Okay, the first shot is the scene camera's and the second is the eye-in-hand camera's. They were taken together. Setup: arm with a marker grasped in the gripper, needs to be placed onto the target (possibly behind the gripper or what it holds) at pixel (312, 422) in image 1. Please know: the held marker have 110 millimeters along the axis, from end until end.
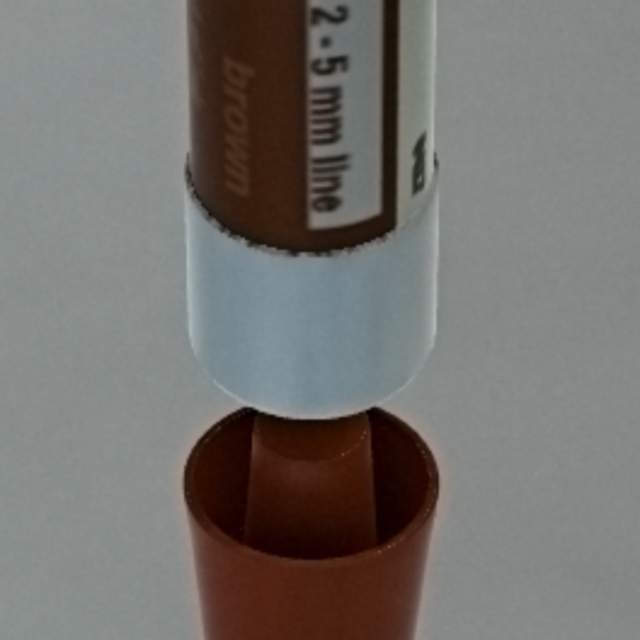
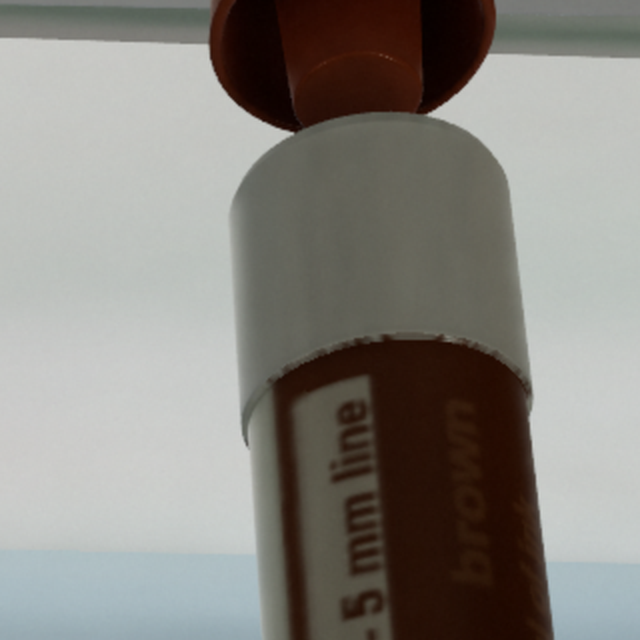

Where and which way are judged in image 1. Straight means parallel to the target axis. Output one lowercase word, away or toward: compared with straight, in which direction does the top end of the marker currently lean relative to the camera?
toward
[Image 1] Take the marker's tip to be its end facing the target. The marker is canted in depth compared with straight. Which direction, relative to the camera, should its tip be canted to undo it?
Toward the camera
